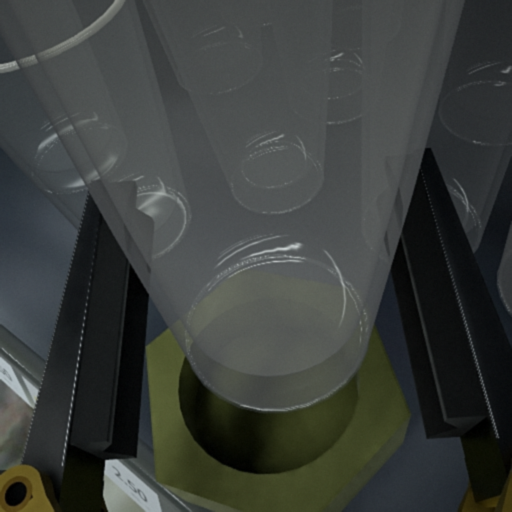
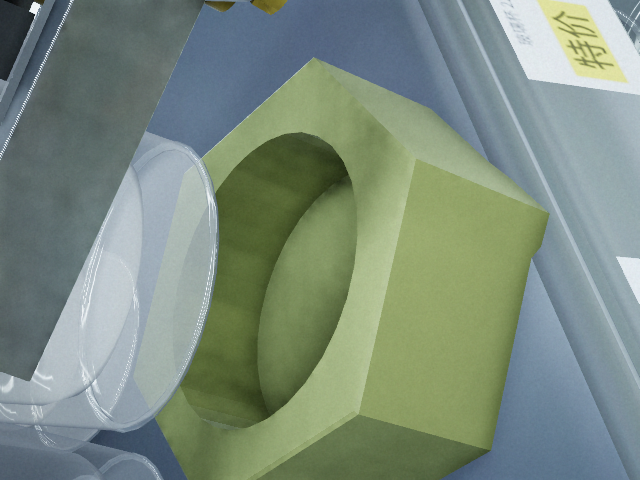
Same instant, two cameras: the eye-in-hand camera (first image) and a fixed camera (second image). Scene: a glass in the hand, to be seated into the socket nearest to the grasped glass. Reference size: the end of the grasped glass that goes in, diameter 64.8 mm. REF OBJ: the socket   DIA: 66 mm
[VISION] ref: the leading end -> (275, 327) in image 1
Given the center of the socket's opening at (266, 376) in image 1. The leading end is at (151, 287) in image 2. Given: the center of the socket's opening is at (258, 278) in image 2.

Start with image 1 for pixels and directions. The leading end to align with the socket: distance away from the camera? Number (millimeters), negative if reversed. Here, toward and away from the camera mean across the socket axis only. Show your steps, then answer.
Image 1: leading end at (275, 327), socket at (266, 376)
Image 2: leading end at (151, 287), socket at (258, 278)
Let g be the gap along the axis, d the offset away from image 1's camera, and s the offset to the right in image 1
s ≈ 8.4 mm
In image 1 it looks 14.3 mm out along the axis: 0.4 g + 0.92 d - 0.05 s = 14.3
In image 2 it looks 20.9 mm out along the axis: 0.84 g - 0.11 d + 0.53 s = 20.9
Solving: g = 20.5 mm, d = 7.1 mm
Final answer: -7.1

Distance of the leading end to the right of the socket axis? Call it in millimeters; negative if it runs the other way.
+8.4

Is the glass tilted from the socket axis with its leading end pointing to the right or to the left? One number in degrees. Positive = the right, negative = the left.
-5

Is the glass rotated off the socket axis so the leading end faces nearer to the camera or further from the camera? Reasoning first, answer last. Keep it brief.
If it were straight, the glass would be seen about 28° from end-on
It's seen about 32° from end-on
Its tail end leans 32 - 28 = 4° further from the camera, so its leading end points nearer to the camera
Final answer: Nearer
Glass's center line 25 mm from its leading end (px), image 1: (270, 282)
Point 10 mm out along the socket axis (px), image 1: (262, 365)
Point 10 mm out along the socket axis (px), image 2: (220, 266)
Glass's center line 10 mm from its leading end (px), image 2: (108, 277)
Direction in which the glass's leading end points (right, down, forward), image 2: [0.83, 0.21, 0.51]
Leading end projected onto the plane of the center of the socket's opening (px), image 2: (230, 311)
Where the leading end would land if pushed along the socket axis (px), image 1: (282, 352)
